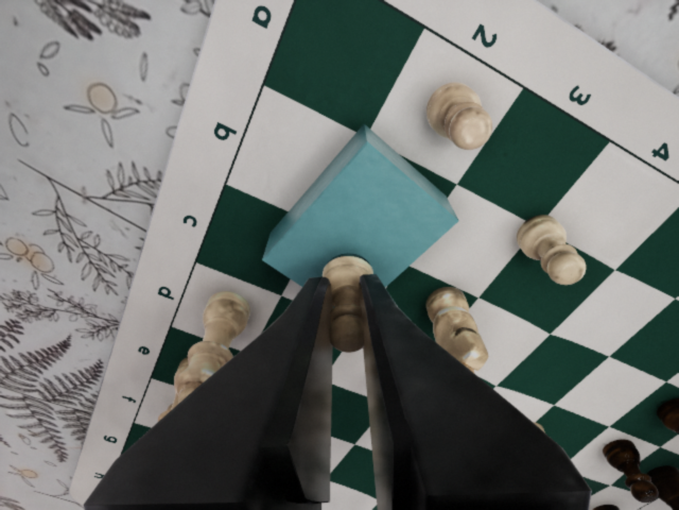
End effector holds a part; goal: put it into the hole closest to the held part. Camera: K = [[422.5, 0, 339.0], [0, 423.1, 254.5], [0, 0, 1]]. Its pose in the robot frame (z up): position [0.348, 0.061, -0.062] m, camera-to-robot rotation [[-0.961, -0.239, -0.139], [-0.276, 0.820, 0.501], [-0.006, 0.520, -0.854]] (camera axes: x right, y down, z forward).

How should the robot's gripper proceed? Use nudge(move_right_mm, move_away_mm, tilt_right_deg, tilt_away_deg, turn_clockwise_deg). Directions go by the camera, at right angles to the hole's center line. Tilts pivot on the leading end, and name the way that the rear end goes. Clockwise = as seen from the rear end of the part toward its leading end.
nudge(0.0, 6.5, 0, -10, 0)

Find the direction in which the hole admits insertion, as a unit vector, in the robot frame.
[0.00, 0.00, -1.00]

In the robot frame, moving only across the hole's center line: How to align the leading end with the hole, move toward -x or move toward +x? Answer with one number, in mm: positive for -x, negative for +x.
2

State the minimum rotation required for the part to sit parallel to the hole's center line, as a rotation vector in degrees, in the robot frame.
[9, 3, 0]

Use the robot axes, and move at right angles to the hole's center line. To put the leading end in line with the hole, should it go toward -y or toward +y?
+y
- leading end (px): (347, 274)
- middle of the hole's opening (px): (348, 274)
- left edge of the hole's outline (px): (323, 274)
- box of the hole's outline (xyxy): [323, 253, 372, 294]
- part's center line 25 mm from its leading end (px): (348, 337)
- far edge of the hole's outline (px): (348, 294)
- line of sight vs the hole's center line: 34°
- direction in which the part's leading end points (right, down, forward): [0.01, -0.66, 0.75]
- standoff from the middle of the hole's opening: 10 mm
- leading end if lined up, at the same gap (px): (348, 291)
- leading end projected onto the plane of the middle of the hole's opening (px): (347, 258)
